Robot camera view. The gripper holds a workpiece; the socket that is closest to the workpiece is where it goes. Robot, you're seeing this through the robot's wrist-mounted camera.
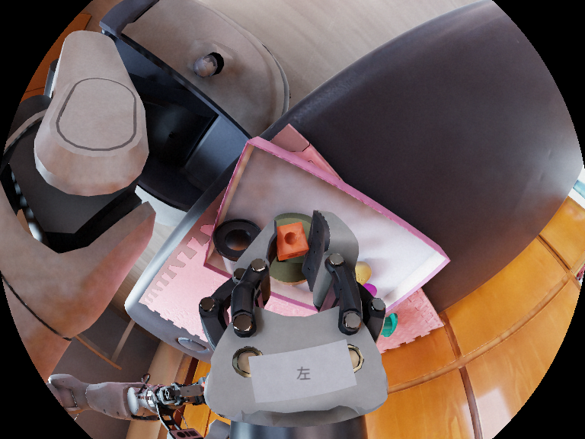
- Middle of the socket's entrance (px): [290, 248]
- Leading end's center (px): [288, 245]
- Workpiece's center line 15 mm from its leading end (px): [290, 240]
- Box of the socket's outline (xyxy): [276, 234, 305, 263]
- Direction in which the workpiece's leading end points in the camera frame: [-0.10, 0.35, 0.93]
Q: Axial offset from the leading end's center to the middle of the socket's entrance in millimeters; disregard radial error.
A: Hard to tell when looking along the axis: about 9 to 27 mm. A look from the side would settle it.
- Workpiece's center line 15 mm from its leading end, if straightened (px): [288, 239]
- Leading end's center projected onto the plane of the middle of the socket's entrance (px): [289, 251]
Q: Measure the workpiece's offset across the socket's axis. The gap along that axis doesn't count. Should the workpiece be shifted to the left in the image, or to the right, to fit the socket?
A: It should be shifted to the right.
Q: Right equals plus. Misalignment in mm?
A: -1.5 mm
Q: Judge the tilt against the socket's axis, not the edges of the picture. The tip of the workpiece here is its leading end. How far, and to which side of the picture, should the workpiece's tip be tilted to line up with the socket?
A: 6° to the right
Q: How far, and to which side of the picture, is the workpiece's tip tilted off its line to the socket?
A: 6° to the left
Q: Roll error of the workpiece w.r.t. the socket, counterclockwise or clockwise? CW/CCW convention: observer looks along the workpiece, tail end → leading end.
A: Counterclockwise
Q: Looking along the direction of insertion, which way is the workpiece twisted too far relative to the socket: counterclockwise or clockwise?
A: counterclockwise
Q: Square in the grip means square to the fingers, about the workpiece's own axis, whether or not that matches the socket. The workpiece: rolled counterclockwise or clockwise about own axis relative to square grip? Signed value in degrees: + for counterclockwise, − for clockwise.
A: 15
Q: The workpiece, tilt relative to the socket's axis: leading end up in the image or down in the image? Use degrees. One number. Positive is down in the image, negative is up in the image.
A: -2
